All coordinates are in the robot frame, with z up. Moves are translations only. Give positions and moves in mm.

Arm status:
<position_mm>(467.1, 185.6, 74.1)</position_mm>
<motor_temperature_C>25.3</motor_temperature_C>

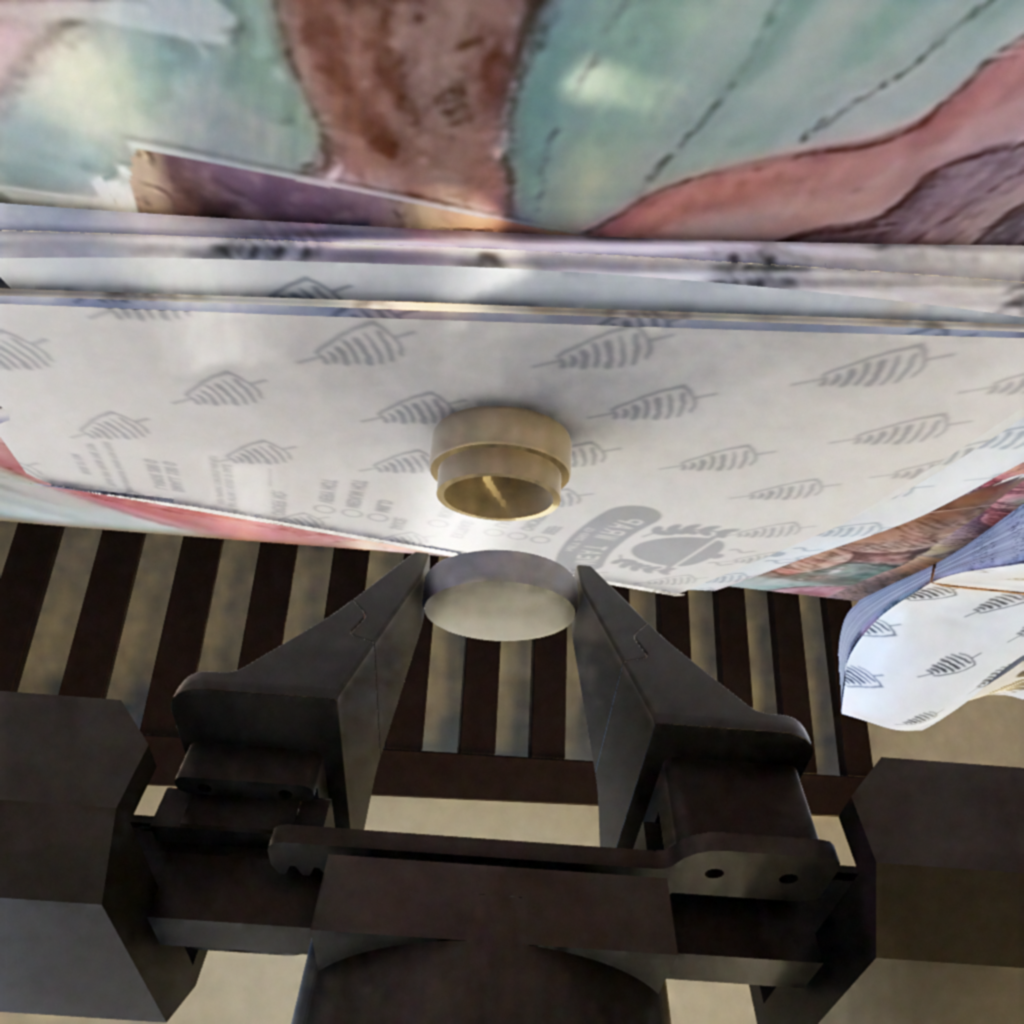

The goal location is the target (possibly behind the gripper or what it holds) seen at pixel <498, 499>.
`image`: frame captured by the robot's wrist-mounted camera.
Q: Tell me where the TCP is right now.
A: (467.1, 185.6, 74.1)

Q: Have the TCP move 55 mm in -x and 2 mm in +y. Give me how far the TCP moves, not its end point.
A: (-55.0, 2.0, 0.0)

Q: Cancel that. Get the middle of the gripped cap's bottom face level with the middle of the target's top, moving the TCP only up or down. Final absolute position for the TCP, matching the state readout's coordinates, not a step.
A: (467.1, 185.6, 50.3)
